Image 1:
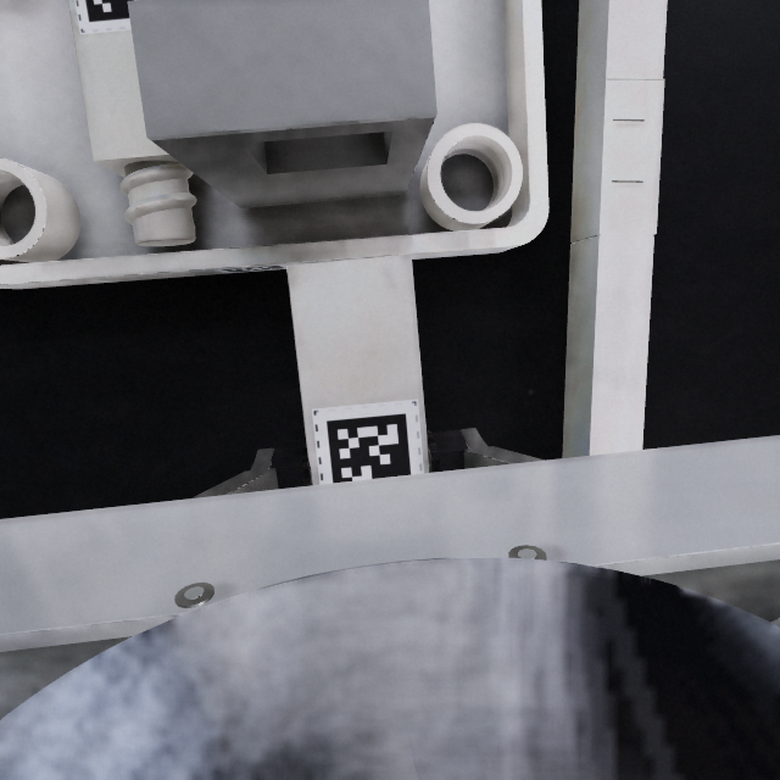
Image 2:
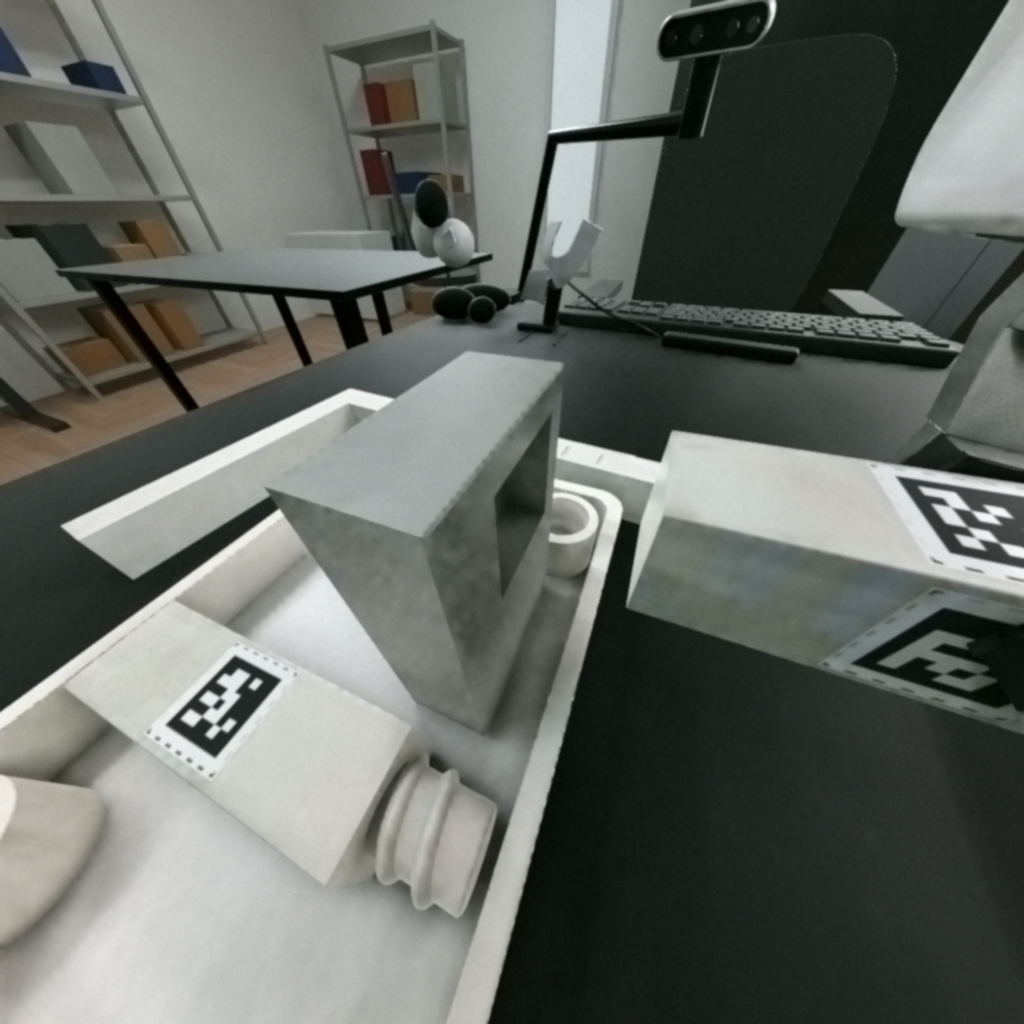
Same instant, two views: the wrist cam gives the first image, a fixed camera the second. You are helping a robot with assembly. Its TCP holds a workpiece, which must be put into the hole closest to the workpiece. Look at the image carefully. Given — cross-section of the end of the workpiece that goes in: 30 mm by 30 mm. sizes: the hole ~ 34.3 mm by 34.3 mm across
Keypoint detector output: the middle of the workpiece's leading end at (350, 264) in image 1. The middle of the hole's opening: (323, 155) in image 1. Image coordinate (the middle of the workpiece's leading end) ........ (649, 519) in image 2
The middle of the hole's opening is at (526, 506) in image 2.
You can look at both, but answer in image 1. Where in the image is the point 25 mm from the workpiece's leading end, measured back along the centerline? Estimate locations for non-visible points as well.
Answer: (359, 359)
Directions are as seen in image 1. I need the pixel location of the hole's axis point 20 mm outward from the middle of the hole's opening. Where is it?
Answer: (331, 234)
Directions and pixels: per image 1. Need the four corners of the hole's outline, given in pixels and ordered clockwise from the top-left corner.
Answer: (243, 143), (392, 131), (386, 164), (267, 174)
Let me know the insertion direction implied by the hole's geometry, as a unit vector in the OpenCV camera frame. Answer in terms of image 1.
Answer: [-0.09, -0.98, -0.15]
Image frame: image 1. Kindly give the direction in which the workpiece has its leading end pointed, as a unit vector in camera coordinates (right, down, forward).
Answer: [-0.09, -0.99, -0.13]
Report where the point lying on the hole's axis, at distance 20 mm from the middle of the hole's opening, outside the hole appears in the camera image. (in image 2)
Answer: (607, 527)
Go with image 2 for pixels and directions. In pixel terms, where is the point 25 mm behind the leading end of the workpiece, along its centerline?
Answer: (776, 549)
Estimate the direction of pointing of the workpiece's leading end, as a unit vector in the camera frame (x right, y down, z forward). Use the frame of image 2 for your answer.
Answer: [-0.92, -0.24, 0.30]
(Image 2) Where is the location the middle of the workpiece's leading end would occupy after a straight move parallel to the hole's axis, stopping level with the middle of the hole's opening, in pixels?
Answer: (532, 490)
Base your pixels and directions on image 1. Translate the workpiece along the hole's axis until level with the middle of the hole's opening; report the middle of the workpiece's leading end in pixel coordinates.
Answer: (339, 152)
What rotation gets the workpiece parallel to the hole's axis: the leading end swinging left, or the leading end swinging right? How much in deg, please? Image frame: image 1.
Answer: 0°
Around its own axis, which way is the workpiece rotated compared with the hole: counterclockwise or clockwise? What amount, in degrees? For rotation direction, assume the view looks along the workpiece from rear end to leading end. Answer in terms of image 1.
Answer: 0°
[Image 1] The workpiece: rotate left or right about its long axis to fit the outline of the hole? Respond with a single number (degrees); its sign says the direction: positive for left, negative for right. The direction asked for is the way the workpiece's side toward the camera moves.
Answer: 0
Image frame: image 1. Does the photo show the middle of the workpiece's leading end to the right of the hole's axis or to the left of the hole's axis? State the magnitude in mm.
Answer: 4.2 mm right
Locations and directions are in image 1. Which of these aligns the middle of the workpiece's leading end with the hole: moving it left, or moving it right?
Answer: Left
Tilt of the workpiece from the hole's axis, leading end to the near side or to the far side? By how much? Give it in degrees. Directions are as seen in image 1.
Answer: 1° to the far side
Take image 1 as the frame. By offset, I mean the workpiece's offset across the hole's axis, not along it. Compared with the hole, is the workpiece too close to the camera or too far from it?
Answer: Too close
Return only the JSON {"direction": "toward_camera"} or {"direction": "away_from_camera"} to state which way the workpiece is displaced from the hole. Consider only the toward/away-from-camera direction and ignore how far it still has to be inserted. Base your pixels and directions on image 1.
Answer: {"direction": "toward_camera"}
